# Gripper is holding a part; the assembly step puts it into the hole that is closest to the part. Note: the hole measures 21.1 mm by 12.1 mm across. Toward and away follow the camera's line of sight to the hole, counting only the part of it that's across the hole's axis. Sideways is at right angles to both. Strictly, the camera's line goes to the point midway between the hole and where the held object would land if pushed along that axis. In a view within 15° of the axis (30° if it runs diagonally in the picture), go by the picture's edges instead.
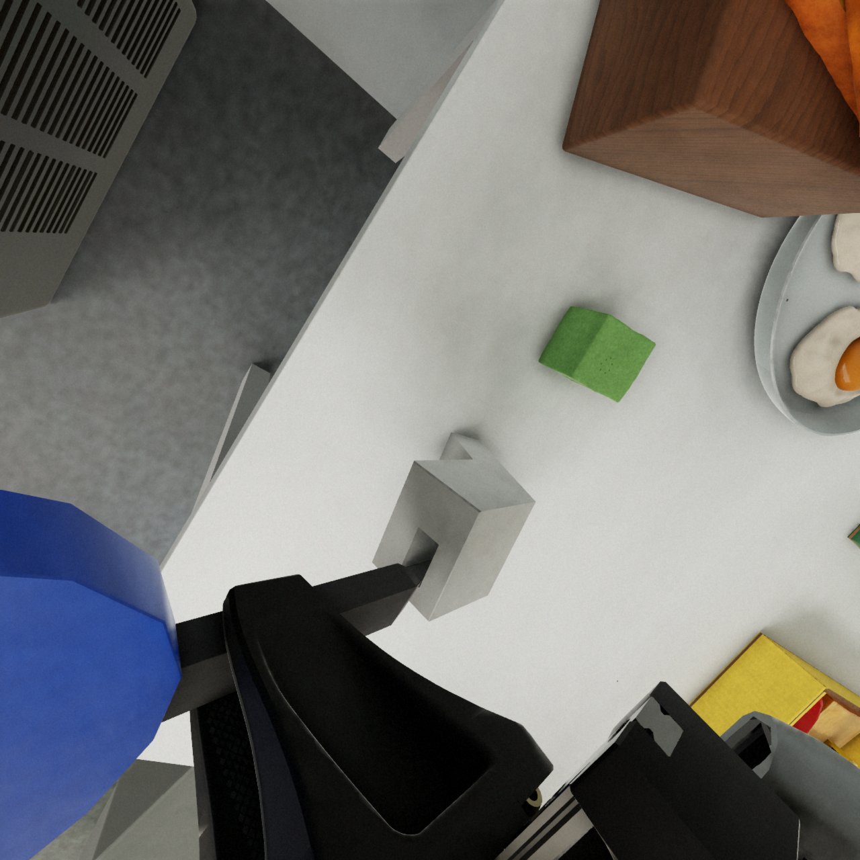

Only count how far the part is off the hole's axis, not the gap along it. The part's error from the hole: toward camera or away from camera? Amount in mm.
Toward camera, 4 mm.

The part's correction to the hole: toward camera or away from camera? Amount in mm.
Away from camera, 4 mm.

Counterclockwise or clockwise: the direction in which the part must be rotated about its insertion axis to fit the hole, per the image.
counterclockwise

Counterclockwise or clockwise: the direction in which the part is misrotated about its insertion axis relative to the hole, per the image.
clockwise

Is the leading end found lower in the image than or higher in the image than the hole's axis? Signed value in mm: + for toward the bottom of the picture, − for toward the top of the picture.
10

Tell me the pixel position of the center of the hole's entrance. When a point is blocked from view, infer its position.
(418, 557)

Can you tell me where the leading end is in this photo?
(409, 588)

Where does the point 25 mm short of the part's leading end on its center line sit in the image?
(358, 606)

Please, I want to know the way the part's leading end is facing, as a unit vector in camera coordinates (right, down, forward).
[0.63, 0.04, 0.78]

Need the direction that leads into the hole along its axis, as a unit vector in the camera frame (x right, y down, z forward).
[0.64, 0.04, 0.77]

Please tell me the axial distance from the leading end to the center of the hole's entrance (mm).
14

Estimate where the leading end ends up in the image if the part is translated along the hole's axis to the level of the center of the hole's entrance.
(433, 580)
